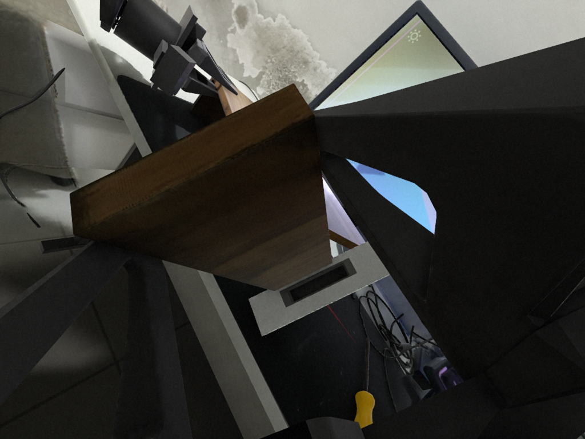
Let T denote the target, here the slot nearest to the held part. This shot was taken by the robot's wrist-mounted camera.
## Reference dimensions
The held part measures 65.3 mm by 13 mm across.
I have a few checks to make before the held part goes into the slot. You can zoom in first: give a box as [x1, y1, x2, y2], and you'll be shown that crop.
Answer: [190, 140, 430, 380]
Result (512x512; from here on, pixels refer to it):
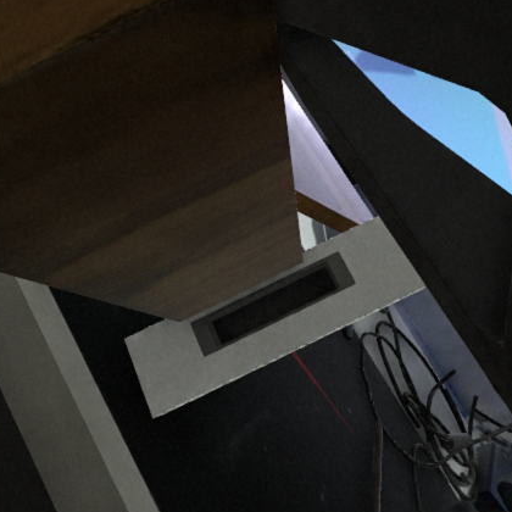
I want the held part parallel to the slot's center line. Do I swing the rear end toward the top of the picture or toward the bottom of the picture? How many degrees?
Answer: Down, 0.6°
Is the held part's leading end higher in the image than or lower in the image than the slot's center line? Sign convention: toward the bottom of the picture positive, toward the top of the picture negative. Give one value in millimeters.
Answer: -10.0
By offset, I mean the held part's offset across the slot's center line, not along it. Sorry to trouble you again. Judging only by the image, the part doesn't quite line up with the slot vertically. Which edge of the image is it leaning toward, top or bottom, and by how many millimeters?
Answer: Top, 10.0 mm
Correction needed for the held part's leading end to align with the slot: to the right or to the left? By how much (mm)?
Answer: Right, 15.9 mm
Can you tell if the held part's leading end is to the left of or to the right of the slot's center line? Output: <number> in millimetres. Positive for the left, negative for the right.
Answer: 15.9
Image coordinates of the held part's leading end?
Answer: (235, 279)
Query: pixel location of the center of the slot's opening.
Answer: (272, 303)
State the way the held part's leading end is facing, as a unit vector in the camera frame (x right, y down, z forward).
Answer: [0.17, 0.33, 0.93]
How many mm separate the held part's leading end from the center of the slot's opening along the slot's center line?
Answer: Hard to tell from nearly end-on: roughly 0 to 25 mm. A look from the side would help.
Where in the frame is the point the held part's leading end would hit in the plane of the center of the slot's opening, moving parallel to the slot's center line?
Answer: (239, 283)
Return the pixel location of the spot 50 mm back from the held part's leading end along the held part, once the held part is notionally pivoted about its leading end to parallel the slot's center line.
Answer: (218, 263)
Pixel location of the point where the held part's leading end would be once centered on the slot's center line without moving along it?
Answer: (269, 301)
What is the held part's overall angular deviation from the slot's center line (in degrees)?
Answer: 0.6°
